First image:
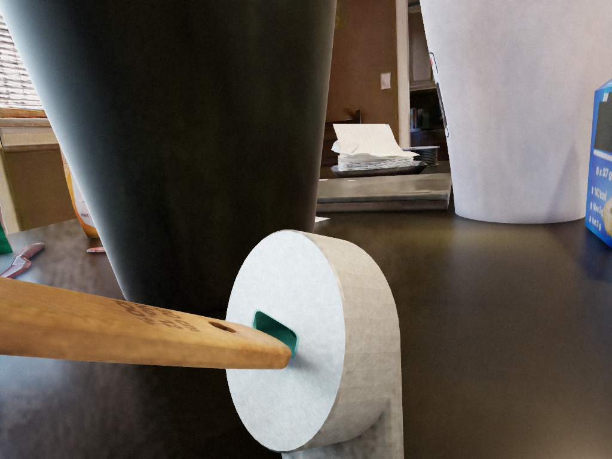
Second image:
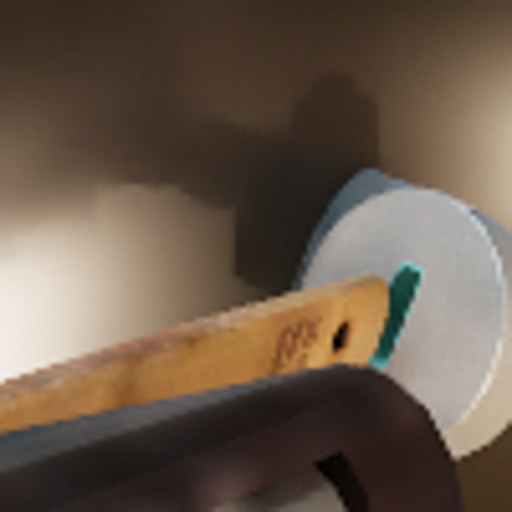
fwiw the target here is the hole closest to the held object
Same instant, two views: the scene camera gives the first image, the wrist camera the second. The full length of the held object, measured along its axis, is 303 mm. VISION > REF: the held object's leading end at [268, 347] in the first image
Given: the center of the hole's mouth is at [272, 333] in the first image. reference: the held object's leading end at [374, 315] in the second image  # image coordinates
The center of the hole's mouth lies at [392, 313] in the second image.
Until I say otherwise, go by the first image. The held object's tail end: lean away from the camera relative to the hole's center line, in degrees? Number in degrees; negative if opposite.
-19

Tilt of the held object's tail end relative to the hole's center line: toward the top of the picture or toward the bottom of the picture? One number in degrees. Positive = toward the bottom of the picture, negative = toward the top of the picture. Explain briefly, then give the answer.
Leading end at [268, 347]
50 mm back along its center line: [102, 323]
If it were straight, that would be at [65, 351]
The difference has a component of 28.3 px toward the top of the picture
At about 5.36 px/mm, that's 28.3 / 5.36 = 5.3 mm
Its tail end leans asin(5.3 / 50) = 6° that way, so its leading end points toward the bottom of the picture
Final answer: -6

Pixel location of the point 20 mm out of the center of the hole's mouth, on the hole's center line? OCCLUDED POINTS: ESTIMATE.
[208, 333]

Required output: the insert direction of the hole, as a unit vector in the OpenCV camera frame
[0.78, 0.16, 0.60]

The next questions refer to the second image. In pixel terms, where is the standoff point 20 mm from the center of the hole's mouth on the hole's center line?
[342, 298]

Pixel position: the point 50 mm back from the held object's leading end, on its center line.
[249, 362]

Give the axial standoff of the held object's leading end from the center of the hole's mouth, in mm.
1.9 mm

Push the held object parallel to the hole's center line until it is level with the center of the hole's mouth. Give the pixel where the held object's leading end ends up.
[378, 317]

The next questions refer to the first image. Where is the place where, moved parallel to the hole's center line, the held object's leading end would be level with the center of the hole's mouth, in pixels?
[274, 347]

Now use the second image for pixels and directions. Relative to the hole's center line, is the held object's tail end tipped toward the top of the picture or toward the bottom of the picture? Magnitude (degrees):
down, 17 deg
